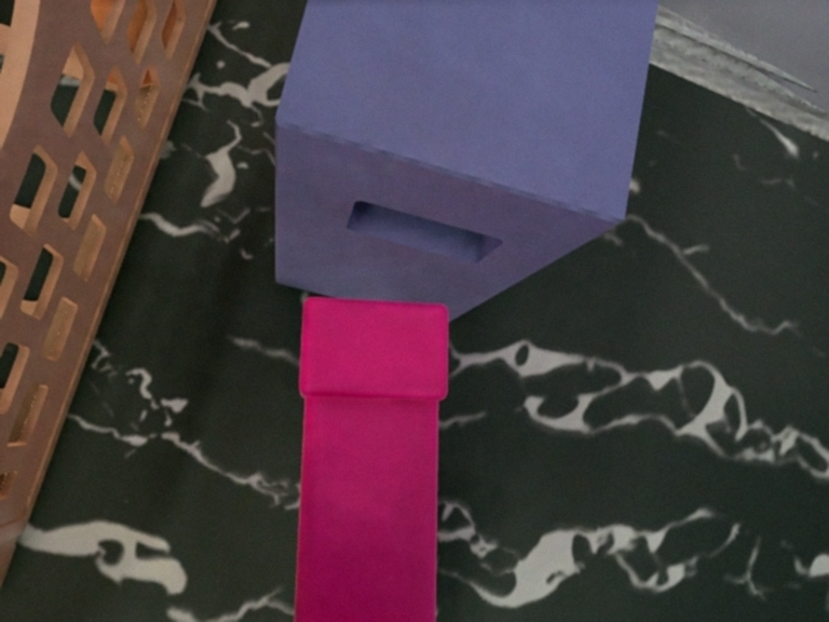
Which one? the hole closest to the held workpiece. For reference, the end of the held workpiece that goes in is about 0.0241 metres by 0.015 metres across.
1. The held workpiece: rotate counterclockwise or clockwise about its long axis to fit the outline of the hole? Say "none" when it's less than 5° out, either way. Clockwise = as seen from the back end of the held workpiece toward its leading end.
none
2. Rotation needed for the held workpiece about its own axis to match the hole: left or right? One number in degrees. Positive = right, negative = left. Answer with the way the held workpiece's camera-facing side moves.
2.5
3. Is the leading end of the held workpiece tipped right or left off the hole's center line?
Left
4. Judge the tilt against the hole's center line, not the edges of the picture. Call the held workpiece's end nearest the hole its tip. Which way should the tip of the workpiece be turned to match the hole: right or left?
Right
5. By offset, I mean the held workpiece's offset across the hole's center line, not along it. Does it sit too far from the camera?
No.
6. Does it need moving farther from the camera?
Yes.
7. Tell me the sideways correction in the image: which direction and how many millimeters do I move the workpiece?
Right, 5.5 mm
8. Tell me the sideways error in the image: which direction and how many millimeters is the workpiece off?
Left, 5.5 mm
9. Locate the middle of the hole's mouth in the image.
[421, 234]
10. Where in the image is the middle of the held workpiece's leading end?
[373, 307]
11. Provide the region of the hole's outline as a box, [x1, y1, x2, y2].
[345, 199, 506, 264]
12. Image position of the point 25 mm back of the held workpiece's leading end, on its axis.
[368, 454]
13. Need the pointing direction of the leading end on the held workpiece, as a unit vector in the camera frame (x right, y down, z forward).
[0.02, -0.98, 0.18]
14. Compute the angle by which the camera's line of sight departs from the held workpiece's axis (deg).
79.3
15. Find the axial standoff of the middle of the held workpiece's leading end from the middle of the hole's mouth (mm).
16.5
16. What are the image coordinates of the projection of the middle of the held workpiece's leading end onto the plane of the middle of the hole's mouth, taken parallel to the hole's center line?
[394, 218]
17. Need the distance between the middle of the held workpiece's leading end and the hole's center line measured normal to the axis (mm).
7.5
